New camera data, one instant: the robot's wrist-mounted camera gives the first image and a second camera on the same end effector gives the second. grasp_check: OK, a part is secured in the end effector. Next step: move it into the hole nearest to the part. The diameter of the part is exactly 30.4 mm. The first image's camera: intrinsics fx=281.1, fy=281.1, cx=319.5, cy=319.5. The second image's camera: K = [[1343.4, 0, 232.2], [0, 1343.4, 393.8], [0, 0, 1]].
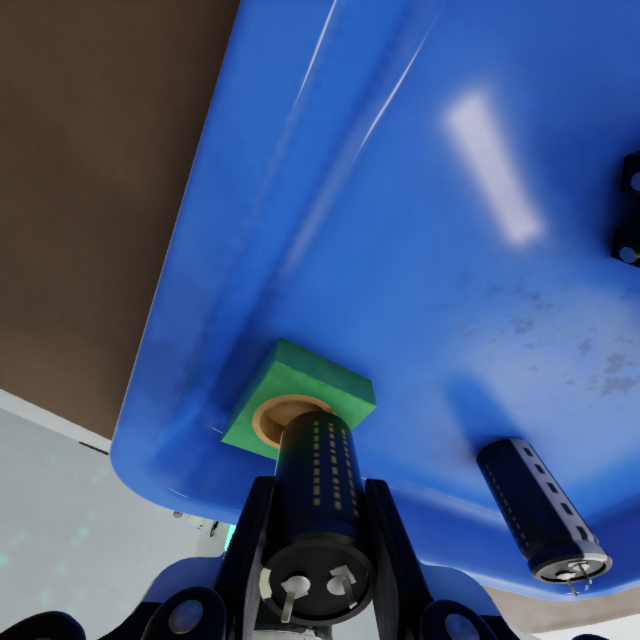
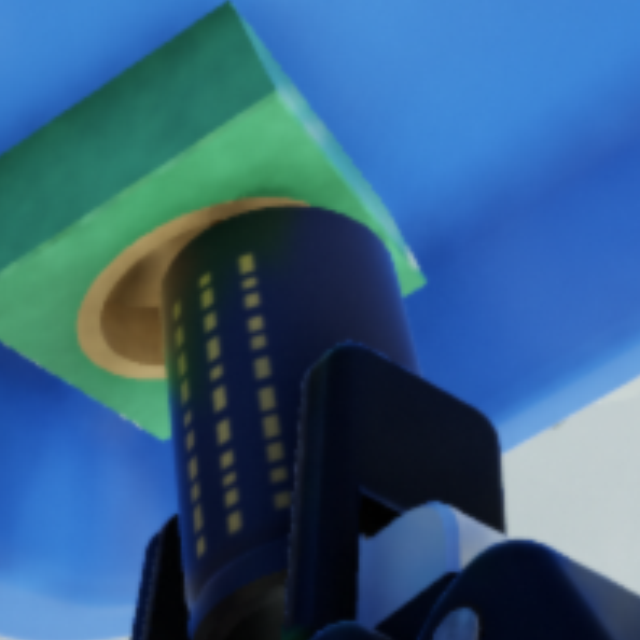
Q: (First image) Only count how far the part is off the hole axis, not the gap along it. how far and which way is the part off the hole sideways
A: 9.4 mm right

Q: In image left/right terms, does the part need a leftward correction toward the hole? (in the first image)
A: Yes

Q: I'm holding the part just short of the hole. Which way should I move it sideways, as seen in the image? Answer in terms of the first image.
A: Left.

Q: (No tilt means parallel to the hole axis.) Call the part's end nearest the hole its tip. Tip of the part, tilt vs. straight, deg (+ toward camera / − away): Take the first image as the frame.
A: -17°

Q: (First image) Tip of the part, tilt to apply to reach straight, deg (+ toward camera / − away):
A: 17°

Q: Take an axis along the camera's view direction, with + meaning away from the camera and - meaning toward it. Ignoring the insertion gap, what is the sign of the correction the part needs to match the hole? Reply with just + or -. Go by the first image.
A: -
